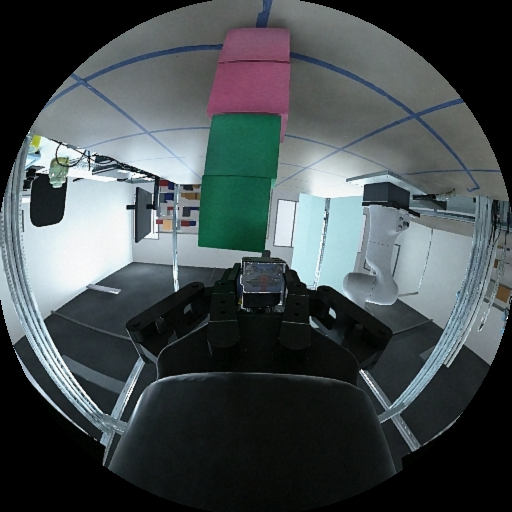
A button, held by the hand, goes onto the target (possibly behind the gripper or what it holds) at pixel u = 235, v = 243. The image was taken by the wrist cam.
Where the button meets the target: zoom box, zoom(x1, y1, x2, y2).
zoom(130, 140, 340, 350)
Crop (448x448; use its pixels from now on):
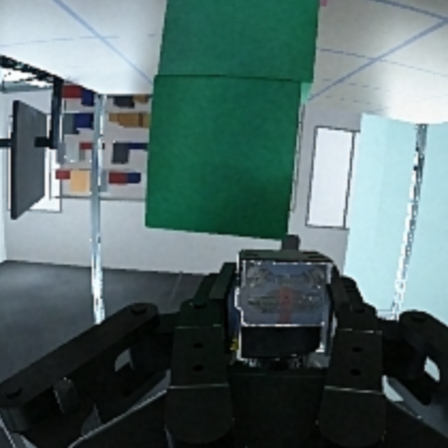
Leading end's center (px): (283, 254)
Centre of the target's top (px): (226, 221)
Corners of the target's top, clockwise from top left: (143, 228), (183, 207), (288, 217), (287, 241)
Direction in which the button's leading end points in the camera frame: [0.04, -0.99, -0.12]
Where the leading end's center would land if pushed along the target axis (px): (286, 227)
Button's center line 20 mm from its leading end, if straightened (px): (278, 302)

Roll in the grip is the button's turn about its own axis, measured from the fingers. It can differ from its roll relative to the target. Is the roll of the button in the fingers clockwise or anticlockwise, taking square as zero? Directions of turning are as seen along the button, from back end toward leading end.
Clockwise

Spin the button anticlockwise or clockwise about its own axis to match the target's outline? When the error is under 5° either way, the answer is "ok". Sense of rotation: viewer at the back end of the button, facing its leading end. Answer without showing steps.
Anticlockwise

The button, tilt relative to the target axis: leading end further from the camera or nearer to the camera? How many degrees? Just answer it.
7° further

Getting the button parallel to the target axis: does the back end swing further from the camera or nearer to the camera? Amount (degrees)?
7° further

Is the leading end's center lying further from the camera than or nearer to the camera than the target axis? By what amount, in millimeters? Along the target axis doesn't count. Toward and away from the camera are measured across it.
Unclear from this view: probably between 16.0 mm nearer and 1.0 mm further. A closer look or another angle would help.

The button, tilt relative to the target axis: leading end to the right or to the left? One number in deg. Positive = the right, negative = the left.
-3

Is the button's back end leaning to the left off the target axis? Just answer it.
No
